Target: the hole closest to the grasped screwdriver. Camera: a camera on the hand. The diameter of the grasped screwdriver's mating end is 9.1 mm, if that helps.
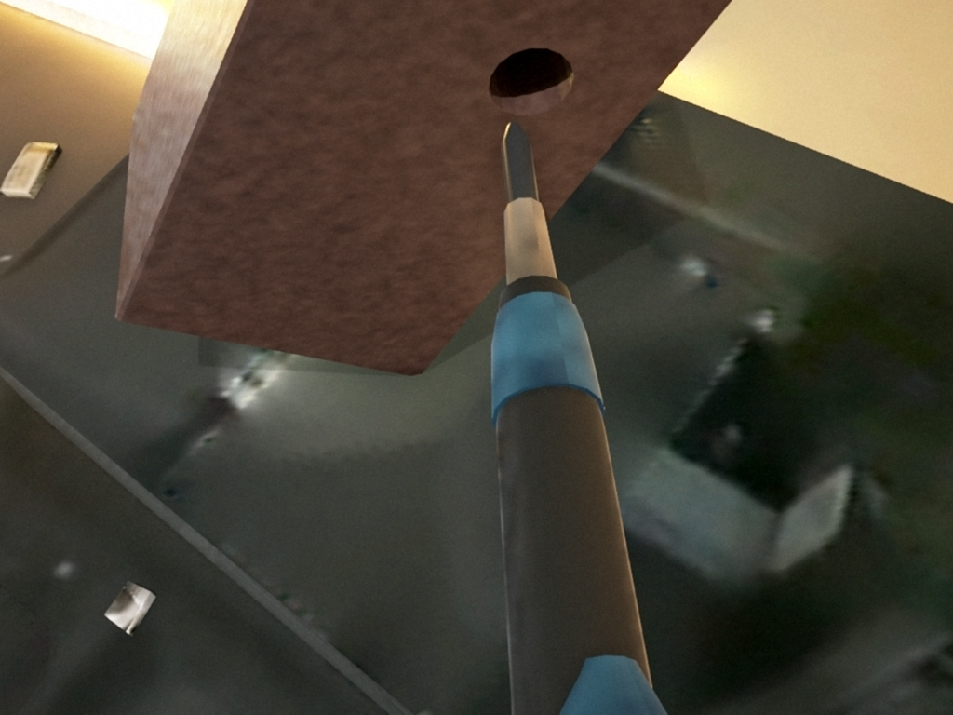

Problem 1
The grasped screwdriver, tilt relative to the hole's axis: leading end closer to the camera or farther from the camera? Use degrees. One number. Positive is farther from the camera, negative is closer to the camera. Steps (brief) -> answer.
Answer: If it were straight, the grasped screwdriver would be seen about 44° from end-on
It's seen about 39° from end-on
Its rear end leans 44 - 39 = 5° closer to the camera, so its leading end points farther from the camera
Answer: 5

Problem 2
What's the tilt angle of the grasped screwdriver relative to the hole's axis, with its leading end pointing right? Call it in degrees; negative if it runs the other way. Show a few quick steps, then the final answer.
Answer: Leading end at (513, 126)
50 mm back along its center line: (552, 449)
If it were straight, that would be at (585, 464)
The difference has a component of 28.2 px left
At about 9.89 px/mm, that's 28.2 / 9.89 = 2.9 mm
Its rear end leans asin(2.9 / 50) = 3° that way, so its leading end points right
Answer: 3

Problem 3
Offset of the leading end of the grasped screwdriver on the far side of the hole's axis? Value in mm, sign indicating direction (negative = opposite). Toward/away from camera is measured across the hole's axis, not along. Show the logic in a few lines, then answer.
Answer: Leading end at (513, 126), hole at (531, 82)
Gap along the axis ≈ 9.2 mm
Pushed straight in, it lands at (503, 78)
Its miss has a component of 10.7 px closer to the camera
Scale that way ≈ 5.68 px/mm
Offset = 10.7 / 5.68 = 1.9 mm
Answer: -1.9
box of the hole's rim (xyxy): [489, 48, 572, 115]
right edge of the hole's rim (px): (573, 72)
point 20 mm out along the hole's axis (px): (556, 190)
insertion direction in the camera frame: [-0.13, -0.82, 0.56]
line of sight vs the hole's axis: 42 degrees
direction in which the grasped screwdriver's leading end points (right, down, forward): [-0.05, -0.78, 0.62]
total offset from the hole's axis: 4.0 mm
